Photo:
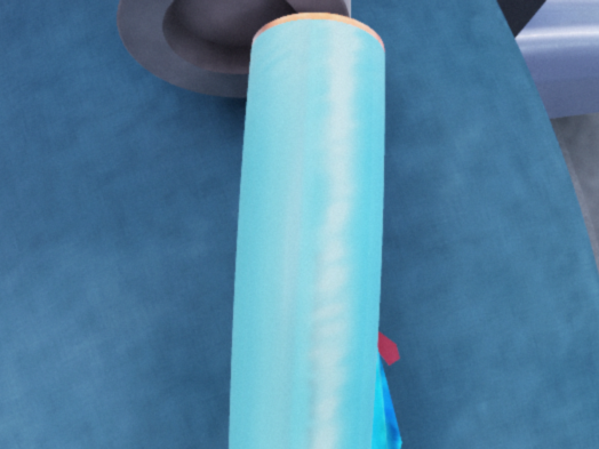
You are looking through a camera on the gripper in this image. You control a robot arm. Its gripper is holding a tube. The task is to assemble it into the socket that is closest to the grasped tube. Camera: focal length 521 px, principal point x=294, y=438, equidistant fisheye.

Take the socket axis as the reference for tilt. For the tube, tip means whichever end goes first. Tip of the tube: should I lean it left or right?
Right.

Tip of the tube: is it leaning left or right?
Left.

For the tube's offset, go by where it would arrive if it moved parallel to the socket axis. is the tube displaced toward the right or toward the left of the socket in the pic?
toward the right

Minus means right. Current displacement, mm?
-28 mm

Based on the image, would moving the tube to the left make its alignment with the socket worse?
No

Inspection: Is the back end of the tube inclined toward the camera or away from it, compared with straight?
The back end is inclined 11° away from the camera.

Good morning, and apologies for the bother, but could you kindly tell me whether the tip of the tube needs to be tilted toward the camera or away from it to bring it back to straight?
Away

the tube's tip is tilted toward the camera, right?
yes
